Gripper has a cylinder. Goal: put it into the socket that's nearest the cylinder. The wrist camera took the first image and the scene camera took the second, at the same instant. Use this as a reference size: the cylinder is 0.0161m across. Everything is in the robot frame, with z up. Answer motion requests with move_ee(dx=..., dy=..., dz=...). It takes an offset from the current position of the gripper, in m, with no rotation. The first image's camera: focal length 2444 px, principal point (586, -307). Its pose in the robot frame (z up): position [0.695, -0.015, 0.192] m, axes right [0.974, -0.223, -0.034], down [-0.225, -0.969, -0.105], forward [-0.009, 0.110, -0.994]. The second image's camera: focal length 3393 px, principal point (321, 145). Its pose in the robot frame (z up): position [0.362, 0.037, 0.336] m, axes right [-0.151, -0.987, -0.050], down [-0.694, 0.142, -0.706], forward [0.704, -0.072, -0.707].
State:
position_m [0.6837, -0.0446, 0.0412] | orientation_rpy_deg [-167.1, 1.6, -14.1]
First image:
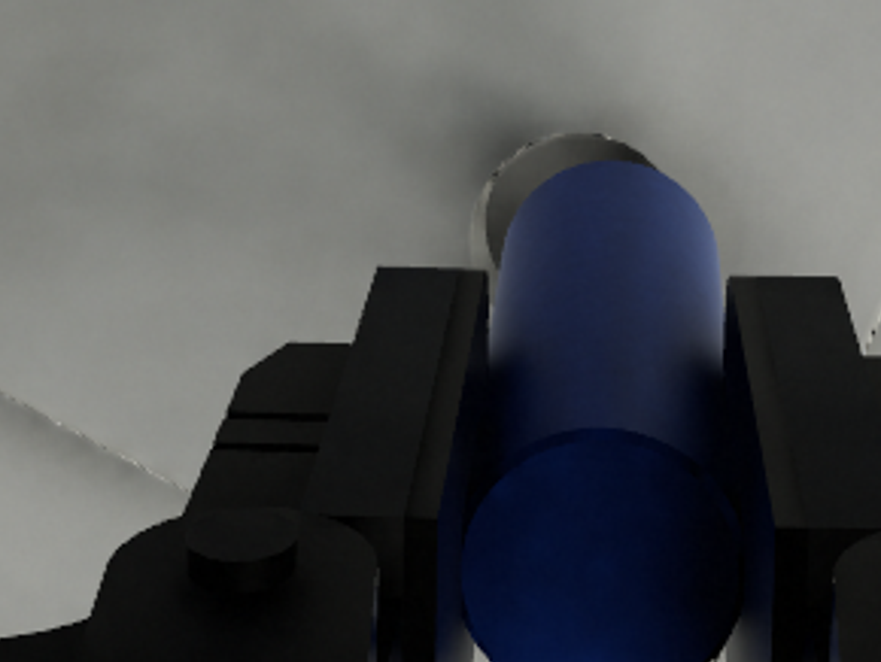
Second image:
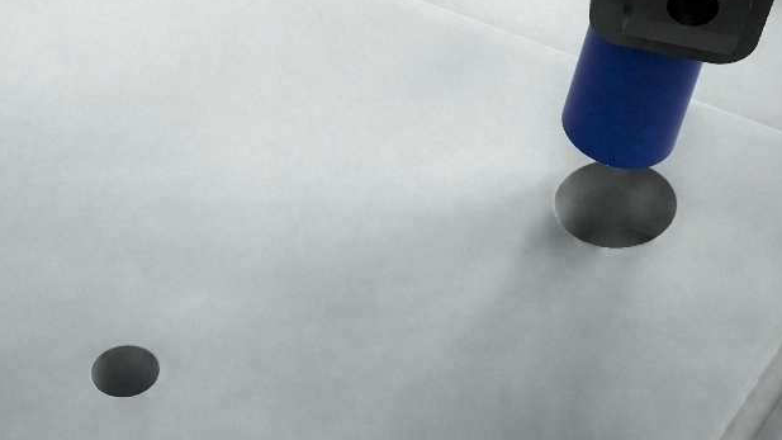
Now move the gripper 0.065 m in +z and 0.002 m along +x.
move_ee(dx=0.0020, dy=0.0000, dz=0.0650)
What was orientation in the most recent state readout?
[-167.1, 1.6, -14.1]
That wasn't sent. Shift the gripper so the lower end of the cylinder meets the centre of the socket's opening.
move_ee(dx=-0.0027, dy=0.0009, dz=-0.0117)
